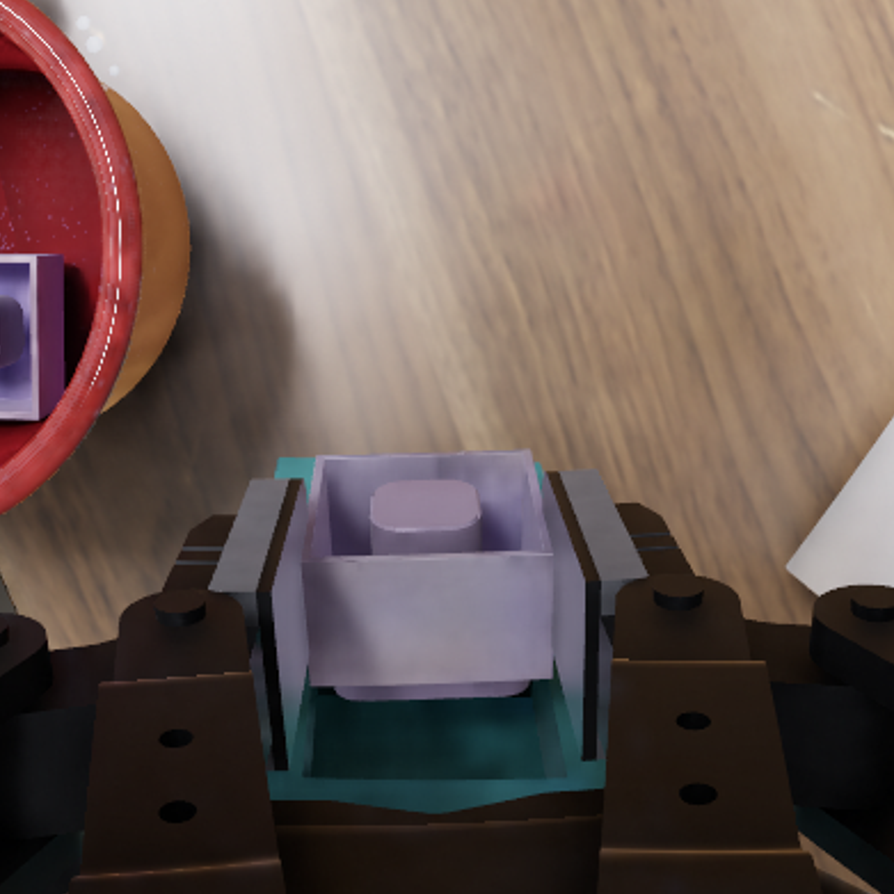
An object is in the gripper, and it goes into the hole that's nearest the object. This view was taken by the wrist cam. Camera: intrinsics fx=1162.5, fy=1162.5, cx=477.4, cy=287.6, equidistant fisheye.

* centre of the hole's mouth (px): [431, 698]
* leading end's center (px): [430, 646]
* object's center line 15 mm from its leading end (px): [427, 557]
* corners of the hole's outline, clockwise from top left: [314, 626], [538, 628], [567, 778], [302, 777]
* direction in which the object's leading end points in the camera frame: [0.01, 0.96, 0.29]
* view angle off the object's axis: 56°
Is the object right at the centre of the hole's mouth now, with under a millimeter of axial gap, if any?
no
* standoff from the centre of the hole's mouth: 8 mm
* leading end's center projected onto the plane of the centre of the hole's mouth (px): [428, 687]
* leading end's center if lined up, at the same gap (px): [432, 657]
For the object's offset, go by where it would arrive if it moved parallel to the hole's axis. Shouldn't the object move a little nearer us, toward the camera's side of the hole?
Yes
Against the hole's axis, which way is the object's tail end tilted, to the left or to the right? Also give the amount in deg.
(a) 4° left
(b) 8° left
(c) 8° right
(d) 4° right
a
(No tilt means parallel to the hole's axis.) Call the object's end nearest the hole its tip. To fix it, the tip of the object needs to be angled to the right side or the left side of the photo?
It needs to be angled to the left side.
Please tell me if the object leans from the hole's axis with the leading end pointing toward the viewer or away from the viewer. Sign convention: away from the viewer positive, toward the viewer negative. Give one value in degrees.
-2
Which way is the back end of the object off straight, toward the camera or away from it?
Away from the camera, by 2°.
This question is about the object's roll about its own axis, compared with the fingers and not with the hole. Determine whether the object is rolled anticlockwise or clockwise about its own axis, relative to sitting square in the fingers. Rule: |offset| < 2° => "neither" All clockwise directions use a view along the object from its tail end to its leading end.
neither
